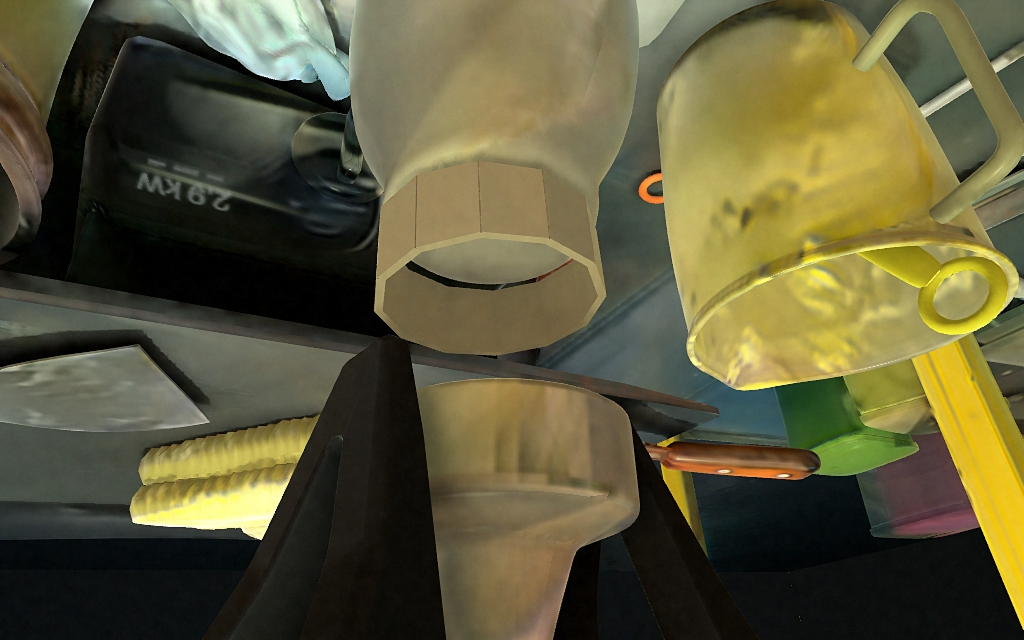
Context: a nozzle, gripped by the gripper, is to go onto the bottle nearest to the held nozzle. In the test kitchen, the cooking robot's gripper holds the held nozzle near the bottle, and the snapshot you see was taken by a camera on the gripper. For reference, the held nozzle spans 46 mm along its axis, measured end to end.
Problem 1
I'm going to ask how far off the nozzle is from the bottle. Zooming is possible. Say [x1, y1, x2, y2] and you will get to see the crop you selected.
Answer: [190, 80, 750, 640]
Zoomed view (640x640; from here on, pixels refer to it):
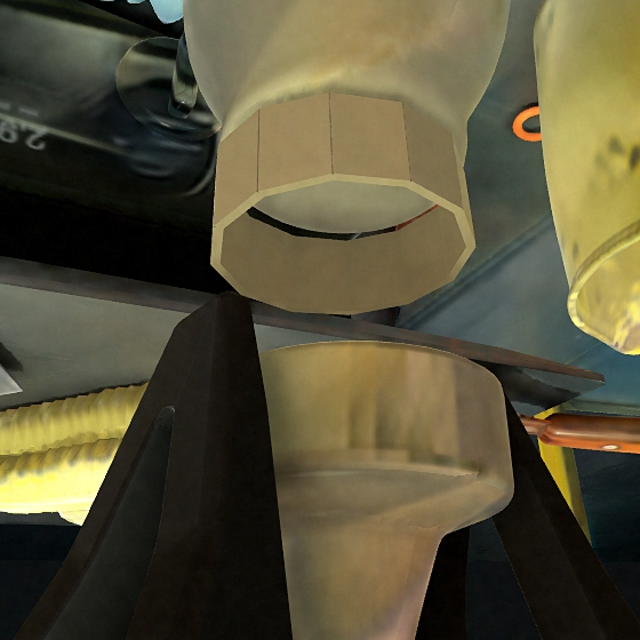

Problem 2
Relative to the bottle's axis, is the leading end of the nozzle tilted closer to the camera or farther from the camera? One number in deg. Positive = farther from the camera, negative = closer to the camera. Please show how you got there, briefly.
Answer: Leading end at (351,395)
30 mm back along its center line: (362,620)
If it were straight, that would be at (362,620)
The difference has a component of 0.4 px closer to the camera
At about 0.67 px/mm, that's 0.4 / 0.67 = 0.6 mm
Its back end leans asin(0.6 / 30) = 1° that way, so its leading end points farther from the camera
Answer: +1

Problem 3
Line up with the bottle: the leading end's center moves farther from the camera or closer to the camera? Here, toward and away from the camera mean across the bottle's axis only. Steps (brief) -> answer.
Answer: Leading end at (351,395), bottle at (342,255)
Gap along the axis ≈ 18.1 mm
Pushed straight on, it lands at (346,288)
Its miss has a component of 32.8 px farther from the camera
Scale that way ≈ 3.26 px/mm
Offset = 32.8 / 3.26 = 10.1 mm
Answer: Closer
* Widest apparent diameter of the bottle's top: 261 px
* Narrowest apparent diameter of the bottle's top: 138 px
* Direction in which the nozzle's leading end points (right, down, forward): [-0.06, -0.86, 0.51]
